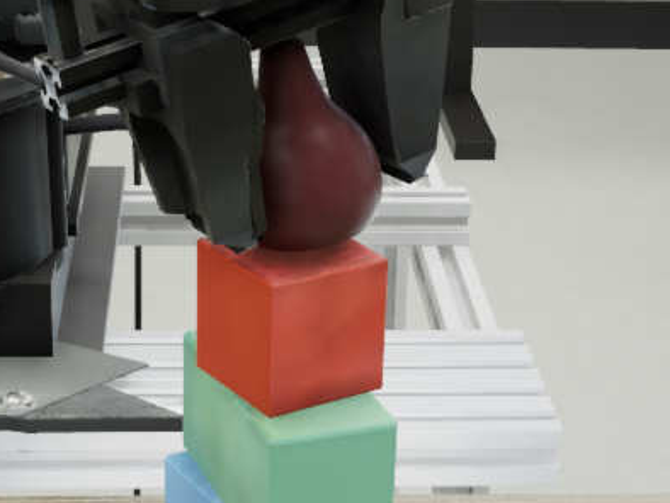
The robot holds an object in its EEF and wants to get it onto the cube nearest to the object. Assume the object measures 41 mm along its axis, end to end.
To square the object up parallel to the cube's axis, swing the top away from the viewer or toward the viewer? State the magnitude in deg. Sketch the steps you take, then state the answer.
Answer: If it were straight, the object would be seen about 70° from end-on
It's seen about 65° from end-on
Its top leans 70 - 65 = 5° toward the viewer, so its leading end points away from the viewer
Final answer: 5° away
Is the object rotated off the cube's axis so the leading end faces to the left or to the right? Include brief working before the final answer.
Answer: Leading end at (307, 221)
30 mm back along its center line: (287, 87)
If it were straight, that would be at (311, 81)
The difference has a component of 23.1 px to the left
At about 4.97 px/mm, that's 23.1 / 4.97 = 4.6 mm
Its top leans asin(4.6 / 30) = 9° that way, so its leading end points to the right
Final answer: right
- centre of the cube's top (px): (292, 248)
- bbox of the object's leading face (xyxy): [237, 190, 378, 254]
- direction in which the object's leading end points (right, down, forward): [0.13, 0.88, 0.46]
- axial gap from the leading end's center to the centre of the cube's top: 5.2 mm
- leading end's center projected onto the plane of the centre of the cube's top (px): (307, 244)
